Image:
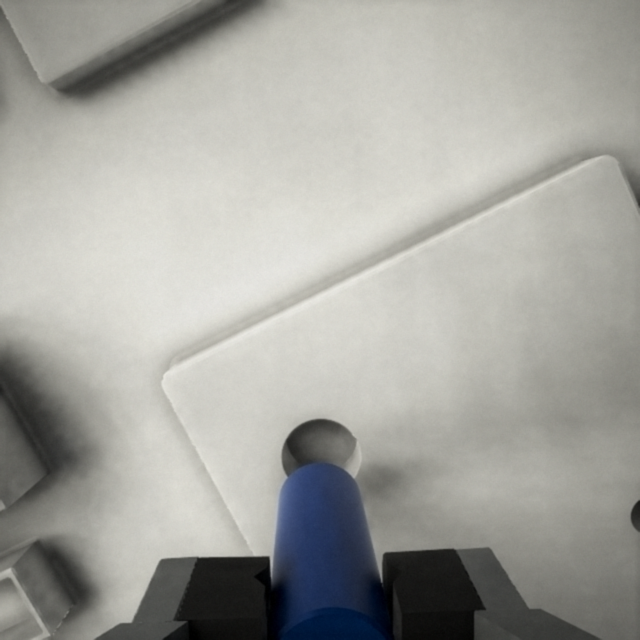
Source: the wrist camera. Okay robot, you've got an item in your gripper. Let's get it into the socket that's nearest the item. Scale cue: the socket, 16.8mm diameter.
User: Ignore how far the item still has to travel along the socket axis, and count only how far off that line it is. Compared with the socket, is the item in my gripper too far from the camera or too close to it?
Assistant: It's too far from the camera.

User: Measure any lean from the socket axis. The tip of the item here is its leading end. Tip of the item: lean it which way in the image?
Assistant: Right

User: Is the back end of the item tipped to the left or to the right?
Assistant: right

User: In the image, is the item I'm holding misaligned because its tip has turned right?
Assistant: No
